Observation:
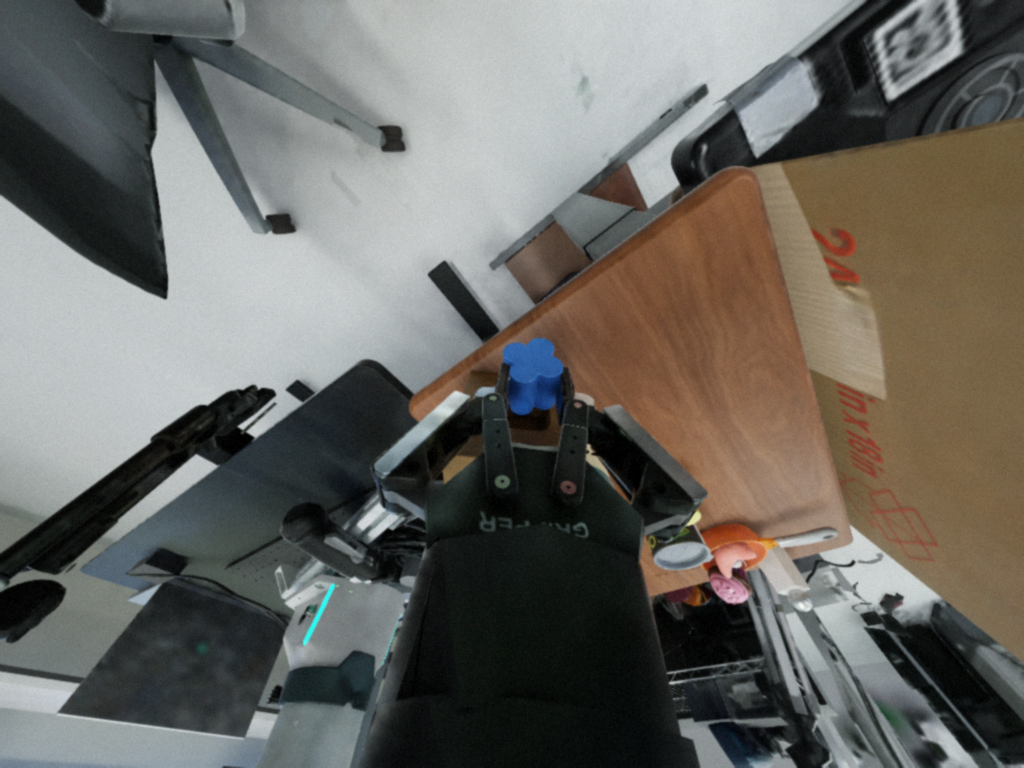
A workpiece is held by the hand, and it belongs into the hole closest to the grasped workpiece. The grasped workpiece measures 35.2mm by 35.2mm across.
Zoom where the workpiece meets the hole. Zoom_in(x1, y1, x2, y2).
zoom_in(440, 300, 610, 470)
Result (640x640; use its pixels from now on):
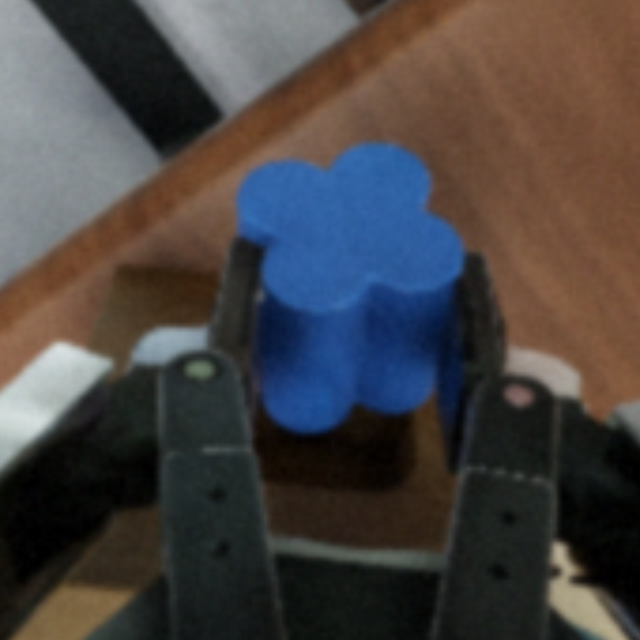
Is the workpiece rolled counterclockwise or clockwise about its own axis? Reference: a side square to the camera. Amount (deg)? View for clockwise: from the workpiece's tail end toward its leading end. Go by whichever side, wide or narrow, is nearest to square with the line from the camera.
22° counterclockwise
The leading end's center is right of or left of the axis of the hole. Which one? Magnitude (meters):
0.0018 m right
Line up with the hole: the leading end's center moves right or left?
Left
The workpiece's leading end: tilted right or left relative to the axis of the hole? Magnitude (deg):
0°
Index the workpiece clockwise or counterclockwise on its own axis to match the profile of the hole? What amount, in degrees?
20° clockwise
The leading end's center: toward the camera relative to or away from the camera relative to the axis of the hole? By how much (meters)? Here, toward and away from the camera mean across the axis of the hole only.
0.0001 m toward
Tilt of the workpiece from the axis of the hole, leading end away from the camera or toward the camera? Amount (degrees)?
19° away
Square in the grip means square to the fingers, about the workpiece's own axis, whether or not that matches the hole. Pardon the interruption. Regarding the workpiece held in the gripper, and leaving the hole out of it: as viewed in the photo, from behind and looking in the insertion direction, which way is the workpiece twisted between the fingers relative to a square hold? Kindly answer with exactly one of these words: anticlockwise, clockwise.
anticlockwise
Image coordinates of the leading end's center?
(336, 350)
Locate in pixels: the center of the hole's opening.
(320, 421)
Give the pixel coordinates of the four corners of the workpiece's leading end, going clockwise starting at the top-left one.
(230, 301), (390, 267), (448, 403), (275, 444)
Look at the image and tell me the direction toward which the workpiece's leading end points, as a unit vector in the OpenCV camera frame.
[-0.01, 0.59, 0.81]
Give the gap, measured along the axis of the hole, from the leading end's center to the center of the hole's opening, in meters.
0.0190
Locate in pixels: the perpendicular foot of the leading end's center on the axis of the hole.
(327, 349)
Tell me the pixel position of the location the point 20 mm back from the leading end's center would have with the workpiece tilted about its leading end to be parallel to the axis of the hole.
(344, 266)
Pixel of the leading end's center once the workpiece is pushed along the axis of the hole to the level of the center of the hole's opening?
(328, 422)
